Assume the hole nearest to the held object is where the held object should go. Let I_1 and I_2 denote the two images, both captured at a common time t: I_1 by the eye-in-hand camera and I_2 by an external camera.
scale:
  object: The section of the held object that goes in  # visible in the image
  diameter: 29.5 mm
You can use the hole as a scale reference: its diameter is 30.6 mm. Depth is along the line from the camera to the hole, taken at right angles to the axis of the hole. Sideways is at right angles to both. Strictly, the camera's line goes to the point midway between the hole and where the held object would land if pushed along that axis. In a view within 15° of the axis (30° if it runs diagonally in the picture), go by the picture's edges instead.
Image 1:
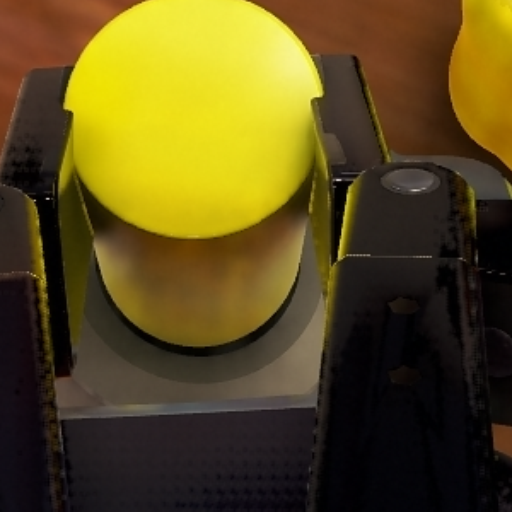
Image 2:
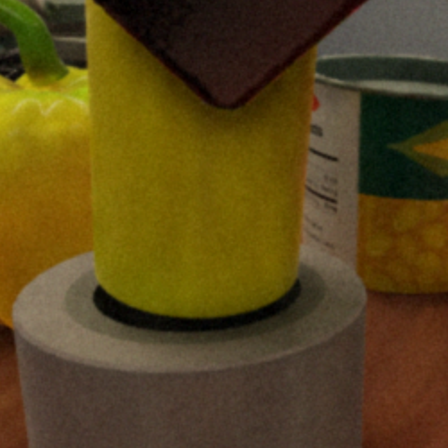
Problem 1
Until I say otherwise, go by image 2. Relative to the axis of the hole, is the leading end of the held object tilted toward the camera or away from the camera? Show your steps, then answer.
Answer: If it were straight, the held object would be seen about 68° from end-on
It's seen about 60° from end-on
Its tail end leans 68 - 60 = 8° toward the camera, so its leading end points away from the camera
Final answer: away

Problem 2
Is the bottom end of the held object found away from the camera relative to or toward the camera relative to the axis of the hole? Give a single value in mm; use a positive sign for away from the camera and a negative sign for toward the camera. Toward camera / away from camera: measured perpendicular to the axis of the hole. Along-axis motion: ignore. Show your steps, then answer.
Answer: Image 2: leading end at (200, 268), hole at (201, 288)
Image 1: leading end at (199, 244), hole at (198, 252)
Let g be the gap along the axis, d the offset away from image 2's camera, and s the offset to the right in image 2
s ≈ 0.0 mm
In image 2 it looks 3.2 mm out along the axis: 0.92 g + 0.4 d = 3.2
In image 1 it looks -0.2 mm across the axis (right is positive): 0.88 d + 0.48 s = -0.2
Solving: g = 3.6 mm, d = -0.2 mm
Final answer: -0.2

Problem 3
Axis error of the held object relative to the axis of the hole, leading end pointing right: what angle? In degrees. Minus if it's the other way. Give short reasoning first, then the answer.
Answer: Leading end at (200, 268)
20 mm back along its center line: (203, 148)
If it were straight, that would be at (194, 142)
The difference has a component of 8.0 px right
At about 7.32 px/mm, that's 8.0 / 7.32 = 1.1 mm
Its tail end leans asin(1.1 / 20) = 3° that way, so its leading end points left
Final answer: -3
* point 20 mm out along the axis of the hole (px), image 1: (213, 203)
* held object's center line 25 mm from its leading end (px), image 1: (197, 194)
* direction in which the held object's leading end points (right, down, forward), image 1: [0.00, 0.46, 0.89]
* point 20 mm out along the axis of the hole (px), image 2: (196, 165)
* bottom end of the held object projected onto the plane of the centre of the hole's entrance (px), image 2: (201, 289)
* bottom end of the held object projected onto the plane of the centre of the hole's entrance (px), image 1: (197, 252)

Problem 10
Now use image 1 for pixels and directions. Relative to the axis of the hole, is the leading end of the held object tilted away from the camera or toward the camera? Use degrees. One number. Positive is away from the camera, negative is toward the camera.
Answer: 6

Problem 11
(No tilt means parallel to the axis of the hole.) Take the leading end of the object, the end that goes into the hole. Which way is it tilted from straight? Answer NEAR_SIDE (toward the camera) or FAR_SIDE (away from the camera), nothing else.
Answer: FAR_SIDE

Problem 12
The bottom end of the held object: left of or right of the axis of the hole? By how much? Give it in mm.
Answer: left, 0.2 mm
